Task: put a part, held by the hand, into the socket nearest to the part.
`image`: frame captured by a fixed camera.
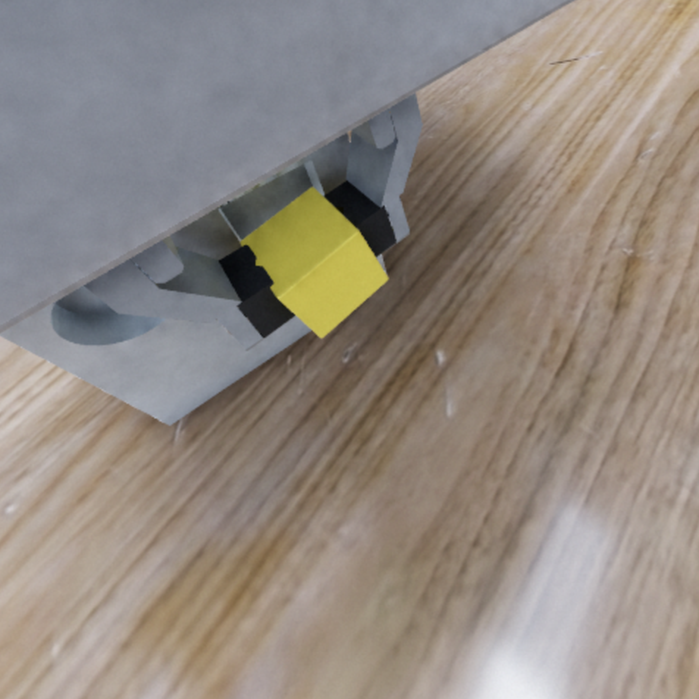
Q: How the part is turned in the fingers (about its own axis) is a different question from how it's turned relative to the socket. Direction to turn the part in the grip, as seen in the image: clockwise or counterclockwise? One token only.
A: clockwise
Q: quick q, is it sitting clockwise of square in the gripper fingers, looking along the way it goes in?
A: no
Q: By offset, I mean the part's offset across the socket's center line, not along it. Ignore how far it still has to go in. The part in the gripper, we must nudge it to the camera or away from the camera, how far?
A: To the camera, 1.8 mm.
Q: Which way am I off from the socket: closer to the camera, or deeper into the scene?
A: Deeper into the scene.
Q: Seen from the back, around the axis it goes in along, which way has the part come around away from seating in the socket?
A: Counterclockwise
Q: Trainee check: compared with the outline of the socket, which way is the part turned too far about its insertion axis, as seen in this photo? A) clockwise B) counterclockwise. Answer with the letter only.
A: B
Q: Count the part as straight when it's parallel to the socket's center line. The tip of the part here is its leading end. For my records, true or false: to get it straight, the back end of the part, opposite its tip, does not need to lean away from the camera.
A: False
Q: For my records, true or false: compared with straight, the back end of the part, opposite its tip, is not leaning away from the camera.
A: True
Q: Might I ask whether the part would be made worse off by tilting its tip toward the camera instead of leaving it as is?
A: No
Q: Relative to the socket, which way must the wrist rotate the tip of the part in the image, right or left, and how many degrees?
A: Right, 3.6 degrees
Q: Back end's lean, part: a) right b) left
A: a
